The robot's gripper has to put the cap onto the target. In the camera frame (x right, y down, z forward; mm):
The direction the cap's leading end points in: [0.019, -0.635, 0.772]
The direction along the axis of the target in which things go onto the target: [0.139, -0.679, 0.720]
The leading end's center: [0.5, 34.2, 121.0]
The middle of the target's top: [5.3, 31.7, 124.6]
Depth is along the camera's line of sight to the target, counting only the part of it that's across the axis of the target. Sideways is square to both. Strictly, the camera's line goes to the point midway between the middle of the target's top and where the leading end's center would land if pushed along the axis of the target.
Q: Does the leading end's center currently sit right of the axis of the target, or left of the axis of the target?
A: left
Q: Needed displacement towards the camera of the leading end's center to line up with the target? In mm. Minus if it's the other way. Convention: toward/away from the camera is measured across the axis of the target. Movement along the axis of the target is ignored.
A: -0.4
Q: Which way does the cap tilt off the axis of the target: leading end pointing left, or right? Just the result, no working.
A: left
